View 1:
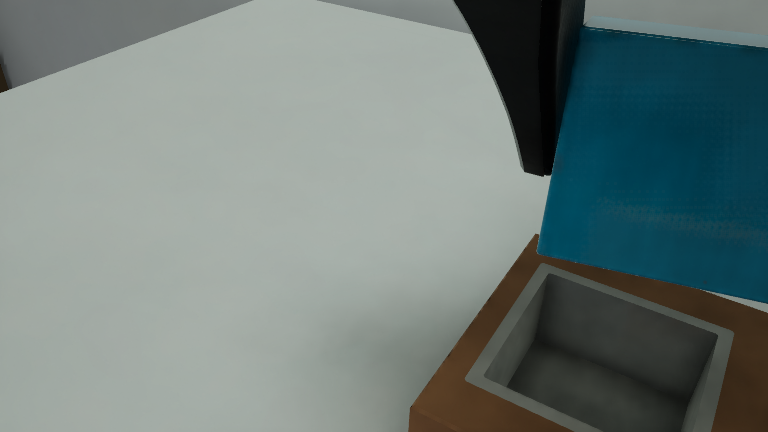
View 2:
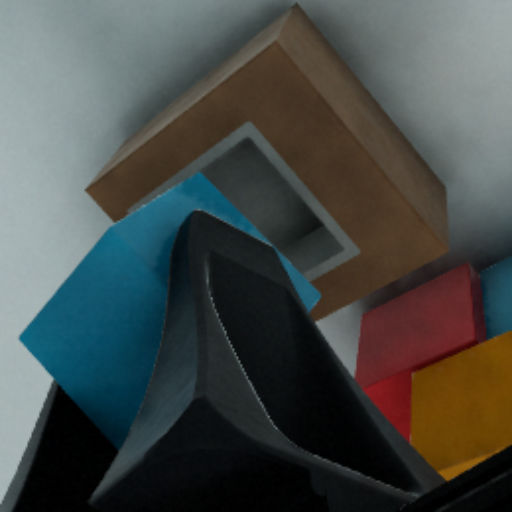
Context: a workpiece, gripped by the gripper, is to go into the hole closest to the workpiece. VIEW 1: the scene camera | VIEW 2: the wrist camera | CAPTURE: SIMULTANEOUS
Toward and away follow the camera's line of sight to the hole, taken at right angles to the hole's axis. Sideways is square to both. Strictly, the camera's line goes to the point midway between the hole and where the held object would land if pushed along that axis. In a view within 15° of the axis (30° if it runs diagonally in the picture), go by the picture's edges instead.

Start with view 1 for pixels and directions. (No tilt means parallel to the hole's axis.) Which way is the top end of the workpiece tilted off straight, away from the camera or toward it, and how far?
Away from the camera, 14.0 degrees
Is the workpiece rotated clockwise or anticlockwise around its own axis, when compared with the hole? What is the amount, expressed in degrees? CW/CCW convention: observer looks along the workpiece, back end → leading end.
anticlockwise, 11.6°
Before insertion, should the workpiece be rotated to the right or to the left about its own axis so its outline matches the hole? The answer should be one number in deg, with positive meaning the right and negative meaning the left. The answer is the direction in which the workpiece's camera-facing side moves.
-11.6
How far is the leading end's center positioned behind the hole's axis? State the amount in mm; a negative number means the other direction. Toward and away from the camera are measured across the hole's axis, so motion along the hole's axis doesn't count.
2.8
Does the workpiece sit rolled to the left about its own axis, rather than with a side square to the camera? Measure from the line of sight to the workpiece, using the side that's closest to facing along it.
no
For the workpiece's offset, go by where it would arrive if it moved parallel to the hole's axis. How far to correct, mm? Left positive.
1.3 mm
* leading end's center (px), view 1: (648, 240)
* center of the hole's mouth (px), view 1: (605, 354)
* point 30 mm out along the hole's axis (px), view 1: (638, 246)
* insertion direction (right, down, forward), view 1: [-0.02, 0.82, 0.57]
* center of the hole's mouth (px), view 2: (239, 230)
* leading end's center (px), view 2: (210, 281)
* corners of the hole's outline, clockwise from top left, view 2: (139, 213), (248, 135), (345, 249), (231, 314)
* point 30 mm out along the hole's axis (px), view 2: (214, 292)
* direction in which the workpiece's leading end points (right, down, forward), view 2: [0.48, -0.30, 0.83]
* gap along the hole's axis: 30.1 mm
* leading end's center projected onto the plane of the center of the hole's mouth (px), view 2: (235, 221)
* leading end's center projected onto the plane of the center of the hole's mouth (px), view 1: (614, 348)
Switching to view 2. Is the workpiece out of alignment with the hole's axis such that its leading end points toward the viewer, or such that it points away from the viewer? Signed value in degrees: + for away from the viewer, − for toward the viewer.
4.0
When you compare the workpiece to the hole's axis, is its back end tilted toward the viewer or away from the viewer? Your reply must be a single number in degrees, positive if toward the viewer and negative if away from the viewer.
4.0
